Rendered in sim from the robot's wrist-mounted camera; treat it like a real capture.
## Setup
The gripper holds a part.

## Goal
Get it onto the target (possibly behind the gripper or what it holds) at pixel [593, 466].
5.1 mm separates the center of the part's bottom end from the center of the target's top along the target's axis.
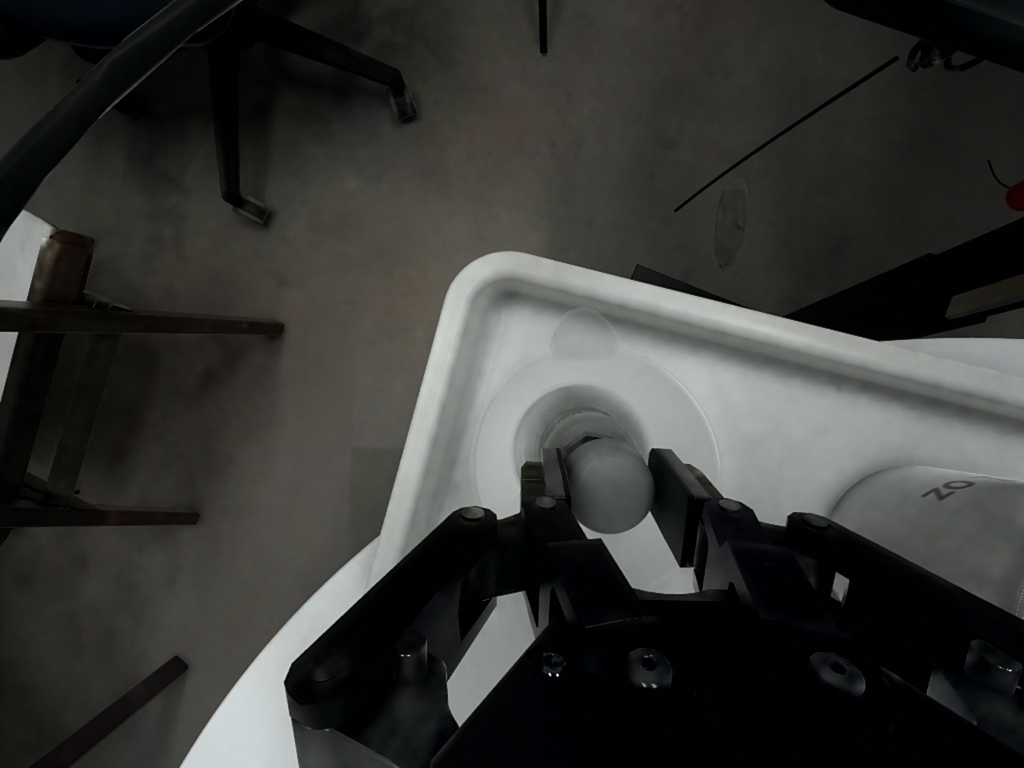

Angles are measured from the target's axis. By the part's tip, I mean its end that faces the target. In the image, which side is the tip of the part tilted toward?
Left

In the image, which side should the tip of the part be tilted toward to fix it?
Right

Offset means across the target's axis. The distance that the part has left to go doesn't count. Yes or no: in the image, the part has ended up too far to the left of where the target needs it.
No

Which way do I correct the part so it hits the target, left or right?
left

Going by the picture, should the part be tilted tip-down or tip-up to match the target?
tip-down

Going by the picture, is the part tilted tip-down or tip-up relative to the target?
tip-up

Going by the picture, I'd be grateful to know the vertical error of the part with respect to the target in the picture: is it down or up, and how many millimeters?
Down, 5 mm
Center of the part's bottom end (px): [604, 483]
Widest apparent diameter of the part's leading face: 91 px
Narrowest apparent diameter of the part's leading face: 89 px
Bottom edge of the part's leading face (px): [604, 527]
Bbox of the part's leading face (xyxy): [559, 438, 650, 527]
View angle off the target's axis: 7°
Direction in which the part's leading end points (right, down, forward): [0.00, -0.07, 1.00]
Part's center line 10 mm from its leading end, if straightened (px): [608, 487]
